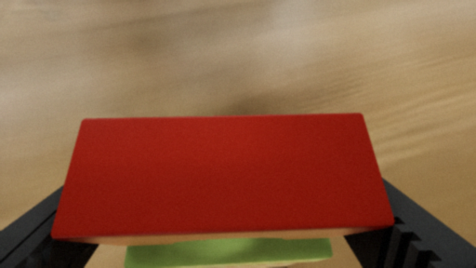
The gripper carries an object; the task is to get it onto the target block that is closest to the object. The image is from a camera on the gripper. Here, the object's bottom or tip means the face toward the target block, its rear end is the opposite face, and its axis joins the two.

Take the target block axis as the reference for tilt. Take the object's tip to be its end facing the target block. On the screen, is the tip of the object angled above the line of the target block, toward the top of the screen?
Yes
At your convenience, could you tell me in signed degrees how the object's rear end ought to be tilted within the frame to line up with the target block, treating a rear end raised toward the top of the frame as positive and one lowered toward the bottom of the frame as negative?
+5°
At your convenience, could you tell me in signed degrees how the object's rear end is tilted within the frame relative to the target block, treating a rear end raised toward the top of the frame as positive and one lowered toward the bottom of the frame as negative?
-5°
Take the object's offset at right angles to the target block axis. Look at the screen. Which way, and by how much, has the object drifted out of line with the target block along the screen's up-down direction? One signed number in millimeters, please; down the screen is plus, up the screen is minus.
-2.2 mm
